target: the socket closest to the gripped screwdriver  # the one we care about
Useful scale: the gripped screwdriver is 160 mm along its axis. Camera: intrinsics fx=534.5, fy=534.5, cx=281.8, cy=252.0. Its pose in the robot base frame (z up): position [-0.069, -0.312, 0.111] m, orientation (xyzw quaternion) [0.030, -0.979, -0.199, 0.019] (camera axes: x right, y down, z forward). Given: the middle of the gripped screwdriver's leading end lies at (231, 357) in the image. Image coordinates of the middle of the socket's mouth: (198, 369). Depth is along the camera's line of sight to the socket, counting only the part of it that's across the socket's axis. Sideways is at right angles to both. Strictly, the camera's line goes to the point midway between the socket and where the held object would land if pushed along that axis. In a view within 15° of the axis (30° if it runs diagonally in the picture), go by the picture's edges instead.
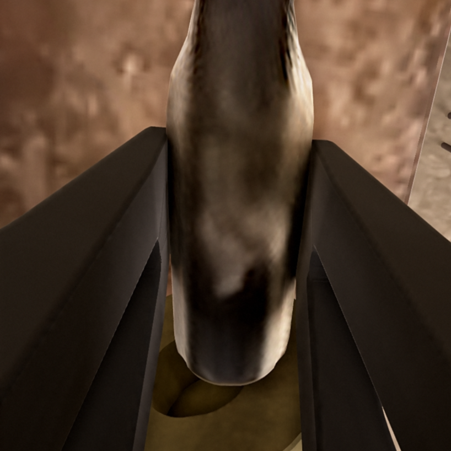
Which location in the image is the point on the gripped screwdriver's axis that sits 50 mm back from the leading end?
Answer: (239, 38)
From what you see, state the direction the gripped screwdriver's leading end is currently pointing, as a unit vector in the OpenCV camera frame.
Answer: [-0.07, 0.82, 0.56]
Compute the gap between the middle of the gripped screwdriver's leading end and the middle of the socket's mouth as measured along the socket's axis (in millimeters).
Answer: 4.7 mm
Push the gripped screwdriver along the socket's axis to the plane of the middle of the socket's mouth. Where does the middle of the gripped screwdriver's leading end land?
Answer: (238, 375)
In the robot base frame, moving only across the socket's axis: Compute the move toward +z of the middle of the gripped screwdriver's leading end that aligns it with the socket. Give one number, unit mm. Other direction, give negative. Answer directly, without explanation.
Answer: -2.7
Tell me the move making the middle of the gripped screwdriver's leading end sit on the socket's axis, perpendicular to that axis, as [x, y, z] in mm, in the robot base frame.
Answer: [7.0, 1.1, -2.7]
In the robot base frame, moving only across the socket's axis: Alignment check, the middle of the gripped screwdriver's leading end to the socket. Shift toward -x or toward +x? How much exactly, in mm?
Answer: +x, 7.0 mm
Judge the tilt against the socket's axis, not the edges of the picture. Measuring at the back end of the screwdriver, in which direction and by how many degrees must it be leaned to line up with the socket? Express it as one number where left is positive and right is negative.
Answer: +14°
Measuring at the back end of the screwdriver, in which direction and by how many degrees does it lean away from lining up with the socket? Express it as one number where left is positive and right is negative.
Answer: -14°
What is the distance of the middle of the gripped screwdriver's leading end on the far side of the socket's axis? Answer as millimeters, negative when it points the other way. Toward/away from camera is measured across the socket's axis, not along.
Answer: -4.7
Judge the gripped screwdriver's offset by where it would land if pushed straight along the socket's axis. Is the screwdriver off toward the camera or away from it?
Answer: toward
